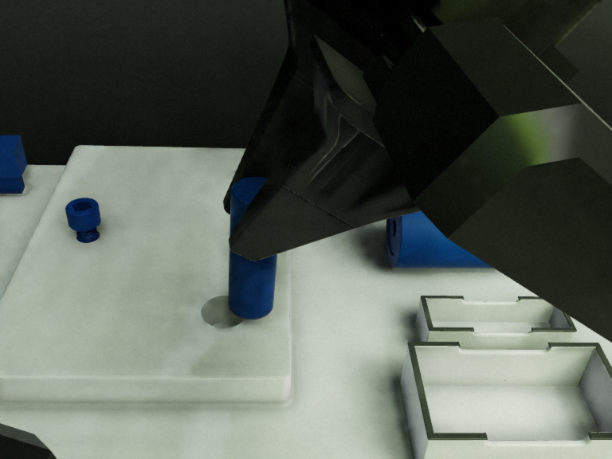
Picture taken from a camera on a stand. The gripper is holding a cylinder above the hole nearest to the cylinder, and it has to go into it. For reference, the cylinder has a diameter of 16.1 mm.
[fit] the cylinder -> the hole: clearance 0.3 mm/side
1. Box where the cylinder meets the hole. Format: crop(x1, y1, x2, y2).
crop(200, 210, 350, 360)
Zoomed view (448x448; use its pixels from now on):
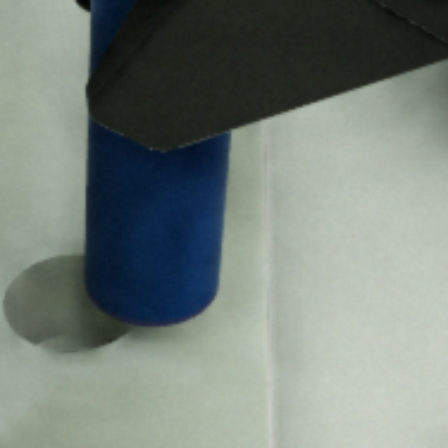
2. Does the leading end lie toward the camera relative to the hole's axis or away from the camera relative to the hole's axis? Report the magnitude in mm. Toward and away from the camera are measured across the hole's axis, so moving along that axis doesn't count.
Toward, 2.1 mm
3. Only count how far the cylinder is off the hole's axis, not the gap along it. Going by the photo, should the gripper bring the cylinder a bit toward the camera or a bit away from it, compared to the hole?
A bit away from the camera, 2.1 mm.
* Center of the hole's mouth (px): [74, 300]
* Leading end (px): [151, 282]
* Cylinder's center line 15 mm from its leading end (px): [156, 186]
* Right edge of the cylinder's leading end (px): [219, 281]
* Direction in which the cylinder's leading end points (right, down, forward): [-0.09, 0.80, 0.60]
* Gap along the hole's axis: 4.5 mm
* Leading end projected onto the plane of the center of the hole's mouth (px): [151, 309]
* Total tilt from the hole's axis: 3 degrees
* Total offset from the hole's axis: 9.5 mm
